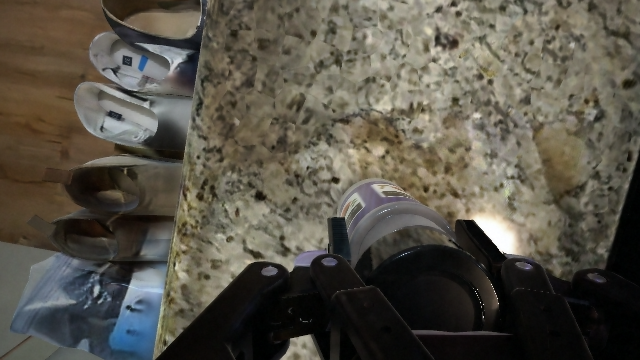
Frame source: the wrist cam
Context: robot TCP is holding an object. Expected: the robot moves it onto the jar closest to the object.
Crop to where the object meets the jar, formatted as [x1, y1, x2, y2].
[300, 170, 490, 360]
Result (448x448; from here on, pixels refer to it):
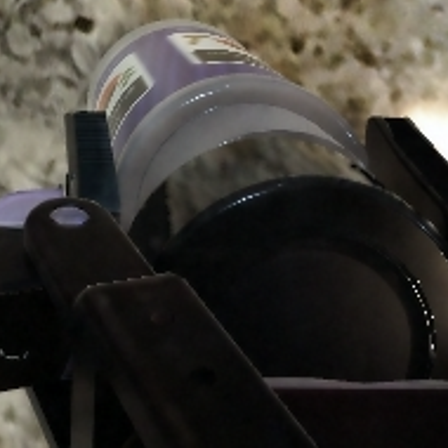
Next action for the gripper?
Move the object 3 mm right and 3 mm up in the image. Then push it straight on.
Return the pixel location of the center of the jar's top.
[274, 250]
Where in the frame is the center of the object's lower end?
[266, 283]
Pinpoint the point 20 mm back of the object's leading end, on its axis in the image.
[304, 343]
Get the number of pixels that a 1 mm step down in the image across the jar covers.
6.1
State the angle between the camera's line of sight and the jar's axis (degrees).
25°
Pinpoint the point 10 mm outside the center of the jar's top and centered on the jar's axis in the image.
[291, 275]
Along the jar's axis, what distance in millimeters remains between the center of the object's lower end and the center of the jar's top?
7 mm
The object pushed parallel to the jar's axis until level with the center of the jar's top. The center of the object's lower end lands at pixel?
[255, 266]
